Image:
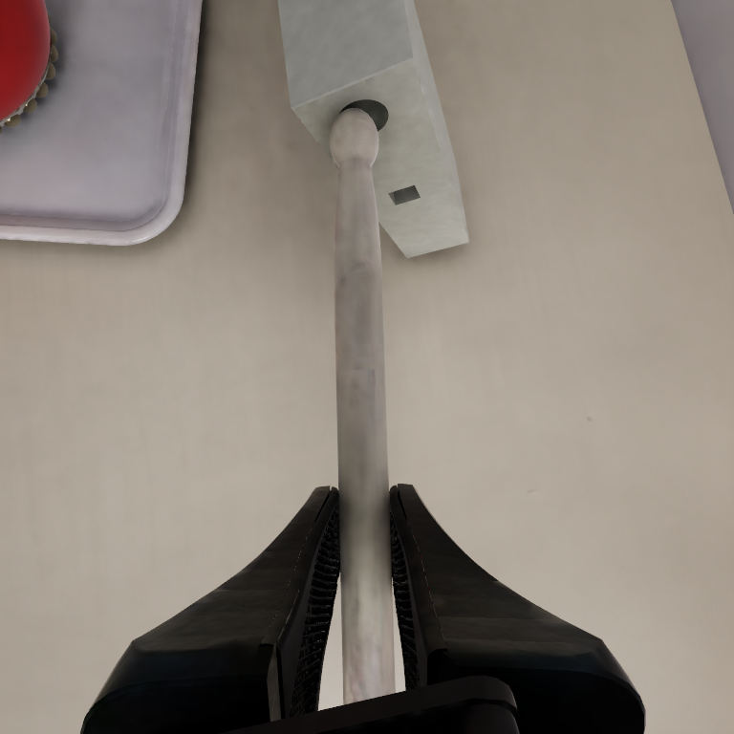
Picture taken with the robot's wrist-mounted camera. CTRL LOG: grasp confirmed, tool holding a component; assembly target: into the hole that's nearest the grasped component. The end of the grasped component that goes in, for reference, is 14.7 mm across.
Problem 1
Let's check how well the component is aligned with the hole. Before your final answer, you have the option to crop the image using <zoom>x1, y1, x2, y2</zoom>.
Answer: <zoom>230, 20, 490, 280</zoom>
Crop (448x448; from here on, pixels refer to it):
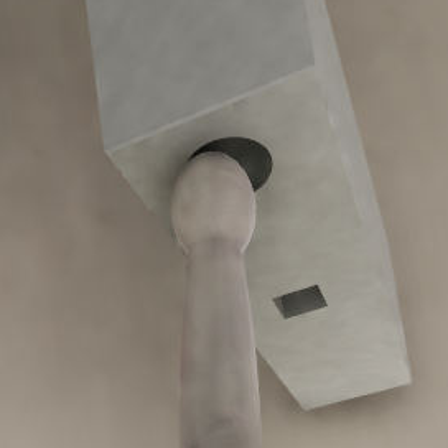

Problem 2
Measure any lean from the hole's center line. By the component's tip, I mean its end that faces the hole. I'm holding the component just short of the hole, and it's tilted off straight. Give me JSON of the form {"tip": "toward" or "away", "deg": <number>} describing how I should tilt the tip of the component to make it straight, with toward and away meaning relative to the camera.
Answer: {"tip": "away", "deg": 2}

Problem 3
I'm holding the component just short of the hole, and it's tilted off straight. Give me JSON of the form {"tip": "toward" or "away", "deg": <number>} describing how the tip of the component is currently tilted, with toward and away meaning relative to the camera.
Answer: {"tip": "toward", "deg": 2}

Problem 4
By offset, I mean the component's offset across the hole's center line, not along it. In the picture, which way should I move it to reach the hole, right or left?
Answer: right

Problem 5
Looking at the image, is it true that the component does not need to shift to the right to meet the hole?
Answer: No

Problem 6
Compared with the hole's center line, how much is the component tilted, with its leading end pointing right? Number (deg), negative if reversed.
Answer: +6

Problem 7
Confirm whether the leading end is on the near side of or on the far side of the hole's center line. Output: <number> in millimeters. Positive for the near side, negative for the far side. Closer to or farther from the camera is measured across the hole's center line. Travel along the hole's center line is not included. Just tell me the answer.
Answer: +4
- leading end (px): (212, 159)
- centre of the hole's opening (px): (228, 171)
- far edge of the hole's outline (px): (231, 200)
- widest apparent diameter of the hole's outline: 90 px
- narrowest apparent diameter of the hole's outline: 63 px
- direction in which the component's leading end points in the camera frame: [-0.03, -1.00, 0.08]
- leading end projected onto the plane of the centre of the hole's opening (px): (211, 156)
